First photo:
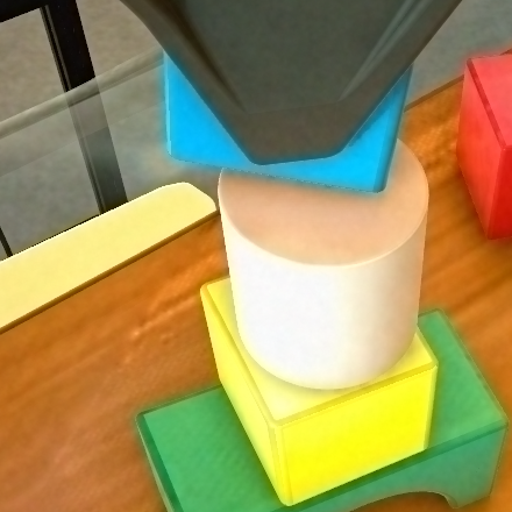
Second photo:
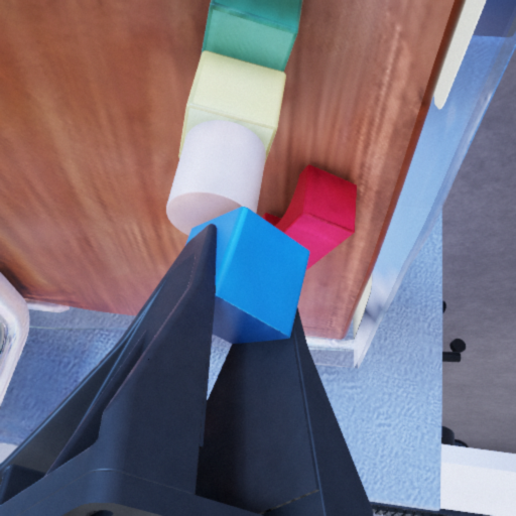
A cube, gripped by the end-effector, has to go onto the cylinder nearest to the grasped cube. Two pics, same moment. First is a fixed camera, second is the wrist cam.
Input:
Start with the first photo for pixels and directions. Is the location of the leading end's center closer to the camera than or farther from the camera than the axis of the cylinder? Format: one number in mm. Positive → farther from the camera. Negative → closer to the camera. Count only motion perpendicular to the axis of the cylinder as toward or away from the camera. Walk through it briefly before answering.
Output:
The first photo: leading end at (288, 98), cylinder at (324, 185)
The second photo: leading end at (249, 239), cylinder at (209, 219)
Let g be the gap along the axis, d the offset away from the first photo's camera, and s the offset to the right in the first photo
s ≈ -4.4 mm
In the first photo it looks 11.9 mm out along the axis: 0.69 g + 0.73 d + 0.02 s = 11.9
In the second photo it looks 13.9 mm across the axis (right is positive): 0.92 d - 0.39 s = 13.9
Solving: g = 3.4 mm, d = 13.2 mm
=> 13.2
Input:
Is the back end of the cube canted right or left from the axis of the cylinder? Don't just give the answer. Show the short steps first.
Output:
Leading end at (288, 98)
10 mm back along its center line: (293, 44)
If it were straight, that would be at (284, 40)
The difference has a component of 8.9 px right
At about 7.72 px/mm, that's 8.9 / 7.72 = 1.2 mm
Its back end leans asin(1.2 / 10) = 7° that way, so its leading end points left
=> Right
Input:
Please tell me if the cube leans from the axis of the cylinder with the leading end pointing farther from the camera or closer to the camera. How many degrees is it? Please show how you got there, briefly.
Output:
If it were straight, the cube would be seen about 48° from end-on
It's seen about 44° from end-on
Its back end leans 48 - 44 = 4° closer to the camera, so its leading end points farther from the camera
=> 4 deg farther
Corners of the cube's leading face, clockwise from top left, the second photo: (189, 228), (244, 204), (312, 252), (254, 268)
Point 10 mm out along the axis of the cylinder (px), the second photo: (204, 246)
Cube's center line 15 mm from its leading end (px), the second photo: (237, 281)
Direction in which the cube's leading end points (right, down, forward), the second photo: [0.25, -0.86, 0.44]
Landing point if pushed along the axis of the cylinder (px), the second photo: (251, 231)
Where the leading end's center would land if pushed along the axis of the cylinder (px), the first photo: (289, 117)
